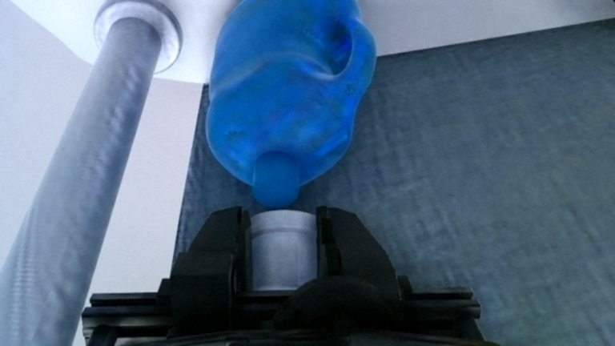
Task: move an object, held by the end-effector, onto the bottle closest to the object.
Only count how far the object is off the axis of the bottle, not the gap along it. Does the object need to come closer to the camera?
Yes.
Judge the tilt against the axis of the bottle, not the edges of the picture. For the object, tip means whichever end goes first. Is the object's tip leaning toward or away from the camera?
It's leaning toward the camera.
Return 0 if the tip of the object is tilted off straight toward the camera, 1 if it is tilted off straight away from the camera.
0
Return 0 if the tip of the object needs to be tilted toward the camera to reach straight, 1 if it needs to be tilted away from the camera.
1
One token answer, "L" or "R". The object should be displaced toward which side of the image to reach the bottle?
L
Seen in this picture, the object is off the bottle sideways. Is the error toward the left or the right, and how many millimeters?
Toward the right, 3.3 mm
